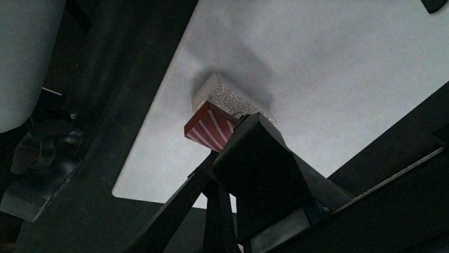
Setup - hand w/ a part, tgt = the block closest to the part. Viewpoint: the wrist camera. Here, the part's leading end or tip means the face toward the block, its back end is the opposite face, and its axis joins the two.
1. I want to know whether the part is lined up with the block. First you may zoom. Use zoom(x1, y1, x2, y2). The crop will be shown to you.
zoom(140, 70, 290, 220)
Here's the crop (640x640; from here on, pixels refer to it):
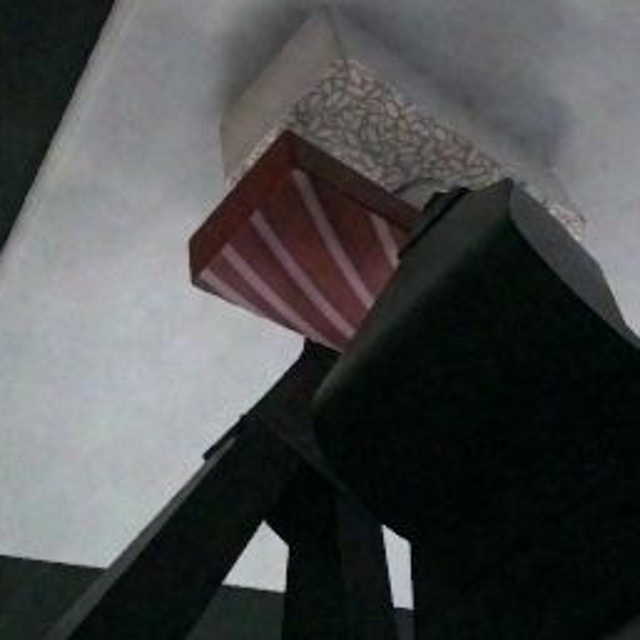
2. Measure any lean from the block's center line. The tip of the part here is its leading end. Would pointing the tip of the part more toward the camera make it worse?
Yes
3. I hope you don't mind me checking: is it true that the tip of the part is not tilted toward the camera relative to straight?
No
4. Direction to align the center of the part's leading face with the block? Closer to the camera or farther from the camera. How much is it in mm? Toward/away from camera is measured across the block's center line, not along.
7.8 mm farther
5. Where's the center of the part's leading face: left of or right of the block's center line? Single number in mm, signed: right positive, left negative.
-5.6
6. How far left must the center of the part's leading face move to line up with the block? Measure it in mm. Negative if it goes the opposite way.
-5.6
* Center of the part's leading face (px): (415, 286)
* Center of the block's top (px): (421, 214)
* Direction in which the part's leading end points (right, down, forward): [-0.21, -0.64, 0.74]
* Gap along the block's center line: 25.9 mm
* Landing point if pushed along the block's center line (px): (383, 196)
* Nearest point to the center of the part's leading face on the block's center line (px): (458, 304)
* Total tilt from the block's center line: 1.7 degrees
